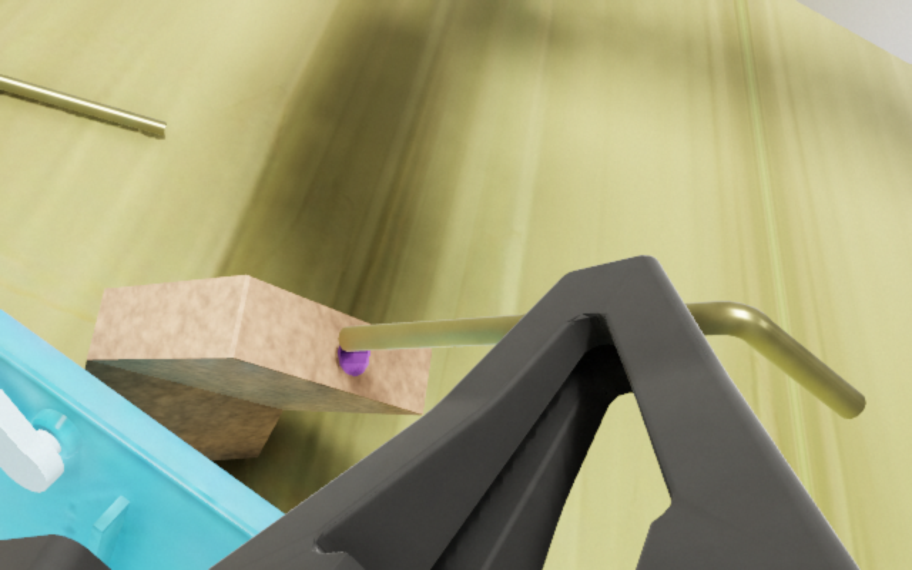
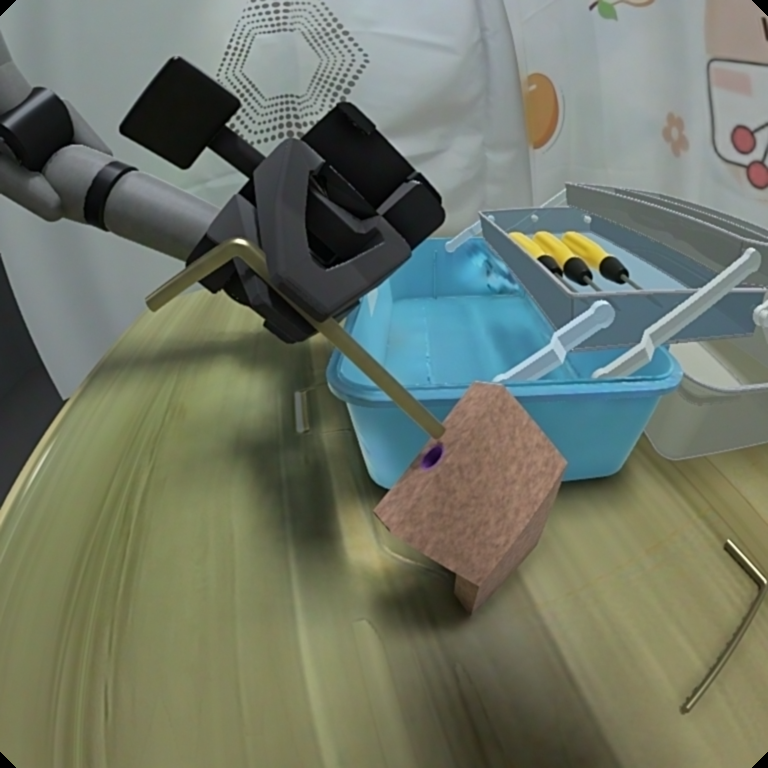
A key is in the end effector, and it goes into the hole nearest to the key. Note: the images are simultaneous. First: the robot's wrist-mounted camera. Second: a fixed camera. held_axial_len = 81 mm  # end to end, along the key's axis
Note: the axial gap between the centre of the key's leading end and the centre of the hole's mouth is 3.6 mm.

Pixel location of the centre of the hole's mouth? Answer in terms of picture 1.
(354, 353)

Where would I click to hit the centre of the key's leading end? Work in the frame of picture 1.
(347, 338)

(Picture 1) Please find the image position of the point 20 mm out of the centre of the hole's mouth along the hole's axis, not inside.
(439, 352)

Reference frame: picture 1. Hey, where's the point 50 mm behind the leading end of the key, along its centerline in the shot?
(597, 326)

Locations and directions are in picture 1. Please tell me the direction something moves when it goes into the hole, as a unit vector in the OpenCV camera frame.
[-0.80, 0.06, 0.59]

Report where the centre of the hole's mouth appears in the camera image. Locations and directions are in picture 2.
(432, 457)

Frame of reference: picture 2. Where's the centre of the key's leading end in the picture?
(439, 433)

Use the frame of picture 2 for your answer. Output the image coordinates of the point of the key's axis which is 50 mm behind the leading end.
(301, 303)

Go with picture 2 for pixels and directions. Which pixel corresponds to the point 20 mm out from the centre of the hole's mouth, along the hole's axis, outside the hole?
(382, 413)

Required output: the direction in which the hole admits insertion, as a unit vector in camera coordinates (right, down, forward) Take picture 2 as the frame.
[0.70, 0.64, 0.32]

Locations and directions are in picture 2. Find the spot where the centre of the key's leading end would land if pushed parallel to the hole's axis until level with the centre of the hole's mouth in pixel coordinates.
(447, 440)

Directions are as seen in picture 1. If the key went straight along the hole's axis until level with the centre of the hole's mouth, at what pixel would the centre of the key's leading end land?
(332, 339)

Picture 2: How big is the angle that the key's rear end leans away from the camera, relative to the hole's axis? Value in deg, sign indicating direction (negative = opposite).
-1

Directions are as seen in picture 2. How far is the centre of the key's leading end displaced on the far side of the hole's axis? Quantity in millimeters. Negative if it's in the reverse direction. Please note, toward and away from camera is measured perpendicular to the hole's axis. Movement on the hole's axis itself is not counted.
0

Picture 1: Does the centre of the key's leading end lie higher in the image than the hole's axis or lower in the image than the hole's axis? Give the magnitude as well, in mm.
higher, 3 mm

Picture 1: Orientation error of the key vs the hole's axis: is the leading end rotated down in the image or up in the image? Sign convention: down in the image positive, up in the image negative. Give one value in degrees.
1

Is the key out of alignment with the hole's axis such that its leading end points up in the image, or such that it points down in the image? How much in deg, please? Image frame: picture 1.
down, 1°
